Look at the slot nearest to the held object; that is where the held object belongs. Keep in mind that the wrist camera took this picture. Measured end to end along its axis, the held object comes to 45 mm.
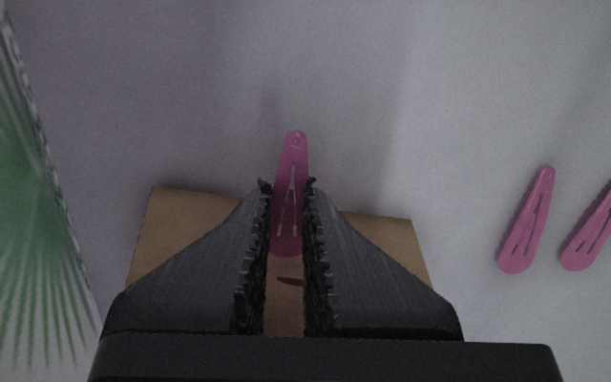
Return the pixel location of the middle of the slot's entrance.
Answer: [299, 282]
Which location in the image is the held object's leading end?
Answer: [284, 257]
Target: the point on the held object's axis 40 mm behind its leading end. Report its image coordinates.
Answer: [295, 150]
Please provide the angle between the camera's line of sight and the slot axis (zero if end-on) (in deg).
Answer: 51 degrees
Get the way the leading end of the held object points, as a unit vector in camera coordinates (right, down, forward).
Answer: [-0.09, 0.73, 0.68]
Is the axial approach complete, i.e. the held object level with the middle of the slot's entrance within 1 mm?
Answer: no
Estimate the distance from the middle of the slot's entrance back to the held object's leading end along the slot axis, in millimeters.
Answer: 5.9 mm
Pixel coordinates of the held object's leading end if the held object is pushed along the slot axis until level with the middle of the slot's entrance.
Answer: [281, 273]
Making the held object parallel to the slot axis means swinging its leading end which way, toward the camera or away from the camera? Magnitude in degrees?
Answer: toward, 11 degrees
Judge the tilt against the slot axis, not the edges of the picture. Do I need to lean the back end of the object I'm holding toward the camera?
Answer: No.
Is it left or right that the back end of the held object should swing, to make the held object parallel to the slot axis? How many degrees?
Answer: right, 4 degrees
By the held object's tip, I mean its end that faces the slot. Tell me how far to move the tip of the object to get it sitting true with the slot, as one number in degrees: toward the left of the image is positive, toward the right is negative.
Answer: 4°
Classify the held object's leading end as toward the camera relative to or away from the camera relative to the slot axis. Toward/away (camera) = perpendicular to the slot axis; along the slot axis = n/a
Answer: away
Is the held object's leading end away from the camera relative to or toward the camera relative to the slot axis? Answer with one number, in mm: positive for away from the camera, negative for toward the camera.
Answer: +2.4
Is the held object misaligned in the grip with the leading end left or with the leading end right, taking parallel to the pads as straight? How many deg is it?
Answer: left, 2 degrees
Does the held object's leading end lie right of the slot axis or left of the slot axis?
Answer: left
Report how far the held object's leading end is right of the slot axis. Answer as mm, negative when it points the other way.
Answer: -5.9
